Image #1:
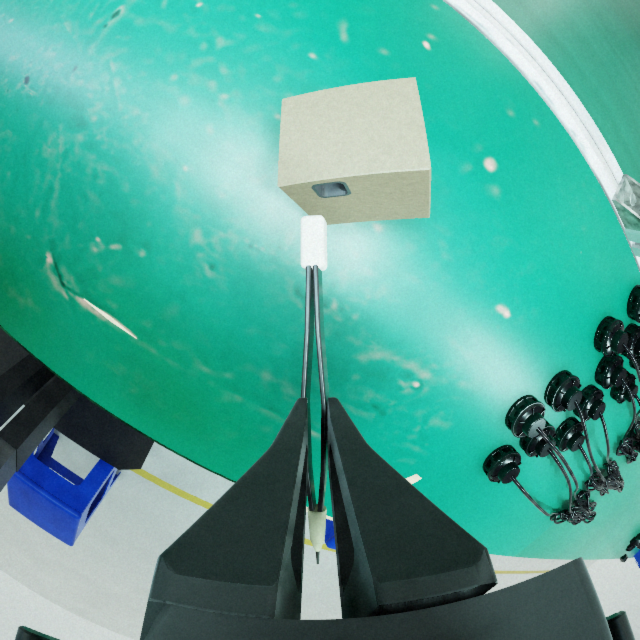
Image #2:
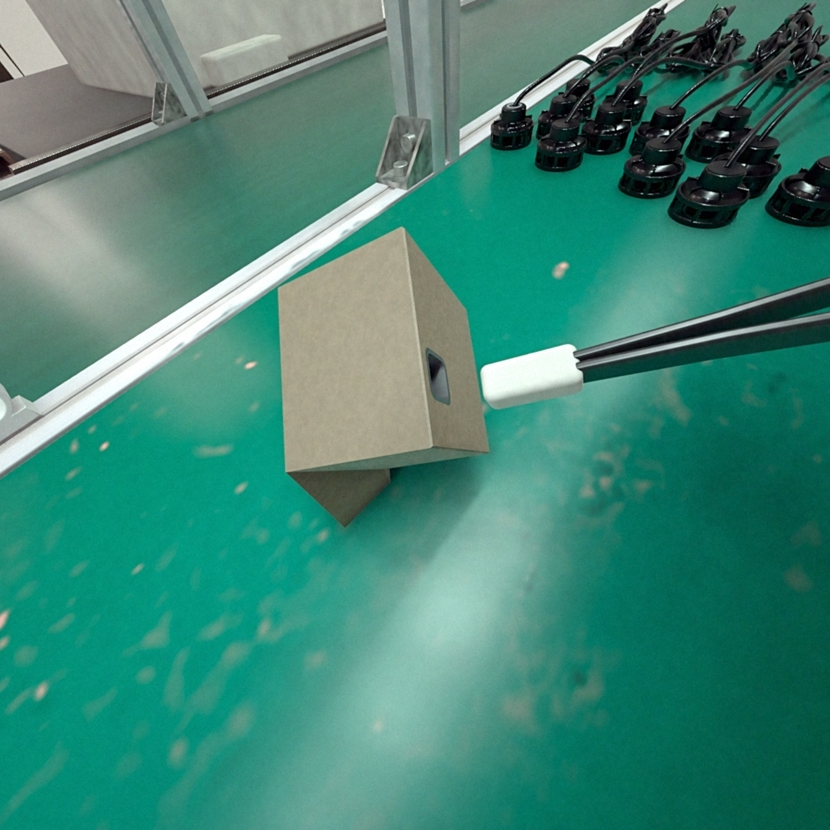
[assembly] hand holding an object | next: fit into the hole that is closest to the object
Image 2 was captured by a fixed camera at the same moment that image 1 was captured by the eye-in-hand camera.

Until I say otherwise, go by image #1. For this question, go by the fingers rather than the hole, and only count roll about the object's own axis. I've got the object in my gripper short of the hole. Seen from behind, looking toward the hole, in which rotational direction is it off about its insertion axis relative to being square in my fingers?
Counter-clockwise

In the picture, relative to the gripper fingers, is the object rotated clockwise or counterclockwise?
It's rotated counterclockwise.

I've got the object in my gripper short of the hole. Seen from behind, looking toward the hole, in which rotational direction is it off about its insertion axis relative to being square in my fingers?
Counter-clockwise

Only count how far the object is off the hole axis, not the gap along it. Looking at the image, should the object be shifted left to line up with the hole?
No

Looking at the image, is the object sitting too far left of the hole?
Yes

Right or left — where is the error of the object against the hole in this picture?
Left

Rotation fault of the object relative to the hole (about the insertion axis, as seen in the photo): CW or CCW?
CW

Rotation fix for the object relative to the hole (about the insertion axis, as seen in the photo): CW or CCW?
CCW
